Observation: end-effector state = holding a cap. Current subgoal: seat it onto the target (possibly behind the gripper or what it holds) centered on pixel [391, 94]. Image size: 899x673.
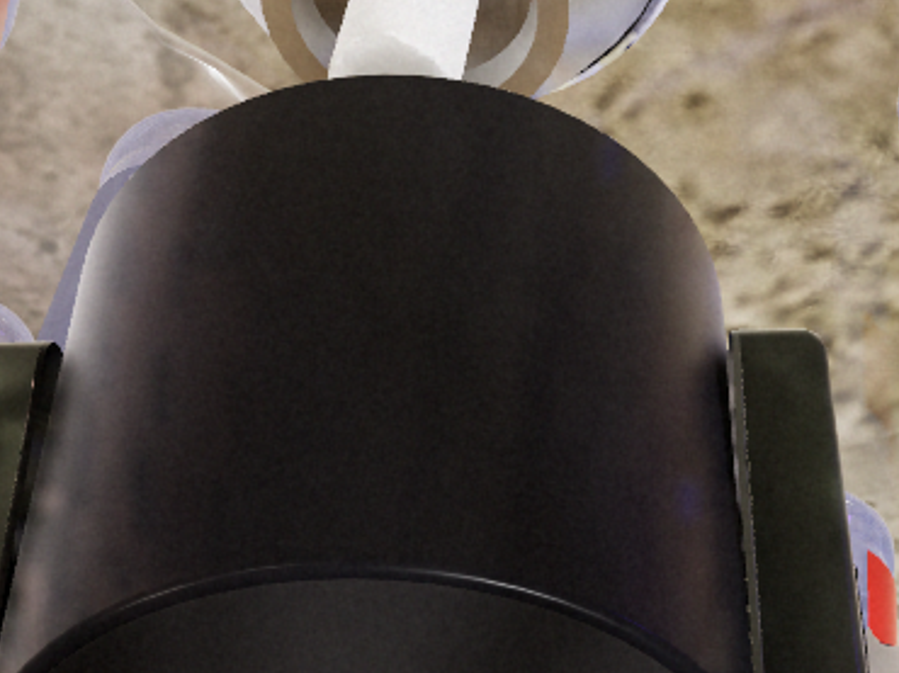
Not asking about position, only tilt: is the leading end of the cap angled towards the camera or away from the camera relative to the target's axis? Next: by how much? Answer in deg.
Away, 1.8 degrees

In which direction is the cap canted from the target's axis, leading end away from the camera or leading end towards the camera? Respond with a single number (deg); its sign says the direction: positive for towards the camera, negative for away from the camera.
-1.8

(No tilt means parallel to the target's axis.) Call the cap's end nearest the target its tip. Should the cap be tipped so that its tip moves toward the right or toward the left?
Its tip should move toward the right.

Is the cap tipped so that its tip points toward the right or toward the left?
Its tip points toward the left.

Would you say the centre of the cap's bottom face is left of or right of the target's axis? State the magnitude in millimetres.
Right, 5 mm

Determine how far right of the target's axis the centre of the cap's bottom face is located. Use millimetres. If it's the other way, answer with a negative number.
5
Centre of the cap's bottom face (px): (401, 333)
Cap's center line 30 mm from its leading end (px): (383, 624)
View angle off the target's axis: 37.9 degrees
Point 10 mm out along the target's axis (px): (374, 162)
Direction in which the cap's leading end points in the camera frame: [0.02, -0.67, 0.74]
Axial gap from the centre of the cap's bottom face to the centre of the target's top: 31 mm
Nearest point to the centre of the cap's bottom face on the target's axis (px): (333, 324)
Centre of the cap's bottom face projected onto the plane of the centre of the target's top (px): (452, 102)
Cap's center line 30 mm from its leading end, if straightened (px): (337, 624)
